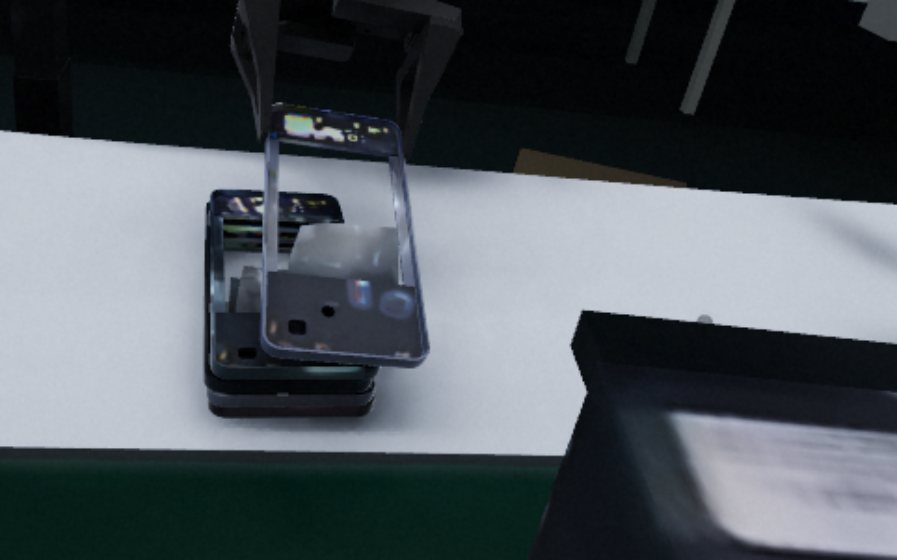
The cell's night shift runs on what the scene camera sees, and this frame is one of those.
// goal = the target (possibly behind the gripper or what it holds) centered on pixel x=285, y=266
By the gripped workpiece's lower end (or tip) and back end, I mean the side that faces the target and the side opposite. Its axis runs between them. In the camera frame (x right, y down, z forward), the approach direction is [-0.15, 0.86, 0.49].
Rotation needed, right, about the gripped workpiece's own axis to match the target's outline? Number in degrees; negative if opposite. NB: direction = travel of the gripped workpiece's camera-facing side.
2
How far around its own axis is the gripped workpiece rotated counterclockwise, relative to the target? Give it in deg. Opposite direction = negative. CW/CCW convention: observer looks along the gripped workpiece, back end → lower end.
-2
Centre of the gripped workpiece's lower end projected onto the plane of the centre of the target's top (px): [331, 272]
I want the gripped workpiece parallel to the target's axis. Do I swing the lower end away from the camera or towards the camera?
Towards
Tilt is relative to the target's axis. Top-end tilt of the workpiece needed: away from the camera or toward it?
The top end needs tilting 17° away from the camera.
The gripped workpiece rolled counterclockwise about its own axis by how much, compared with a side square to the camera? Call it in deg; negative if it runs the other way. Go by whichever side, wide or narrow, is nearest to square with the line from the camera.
16
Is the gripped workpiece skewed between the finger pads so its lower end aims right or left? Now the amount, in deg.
Can't tell exactly from this view: probably between 21° left and 11° right. A closer look or another angle would help.
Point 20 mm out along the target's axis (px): [289, 234]
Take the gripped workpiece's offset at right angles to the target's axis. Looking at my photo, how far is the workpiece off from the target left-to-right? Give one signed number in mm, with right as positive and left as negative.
+24 mm
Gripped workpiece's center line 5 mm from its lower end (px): [340, 220]
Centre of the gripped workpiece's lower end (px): [338, 226]
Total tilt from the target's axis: 18°
